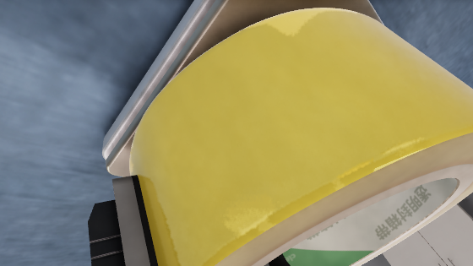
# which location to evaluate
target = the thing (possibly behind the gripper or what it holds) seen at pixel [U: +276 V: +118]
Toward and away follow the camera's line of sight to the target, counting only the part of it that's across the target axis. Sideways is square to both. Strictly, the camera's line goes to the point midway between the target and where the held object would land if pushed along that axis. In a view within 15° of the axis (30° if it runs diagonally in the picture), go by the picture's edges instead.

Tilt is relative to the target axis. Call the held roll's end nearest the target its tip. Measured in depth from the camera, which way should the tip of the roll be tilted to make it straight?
Away from the camera
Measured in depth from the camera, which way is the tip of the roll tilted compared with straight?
Toward the camera
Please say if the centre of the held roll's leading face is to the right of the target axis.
No
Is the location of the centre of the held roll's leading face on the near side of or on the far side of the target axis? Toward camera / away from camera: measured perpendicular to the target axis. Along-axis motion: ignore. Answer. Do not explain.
Far side
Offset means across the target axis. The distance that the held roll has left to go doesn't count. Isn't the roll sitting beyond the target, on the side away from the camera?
Yes
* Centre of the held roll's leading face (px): (271, 143)
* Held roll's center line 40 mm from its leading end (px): (326, 232)
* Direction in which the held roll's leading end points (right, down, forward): [-0.37, -0.74, 0.56]
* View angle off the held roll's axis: 58°
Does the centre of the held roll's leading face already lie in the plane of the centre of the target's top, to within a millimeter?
No
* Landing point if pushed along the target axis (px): (262, 129)
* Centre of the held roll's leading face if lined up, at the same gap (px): (285, 132)
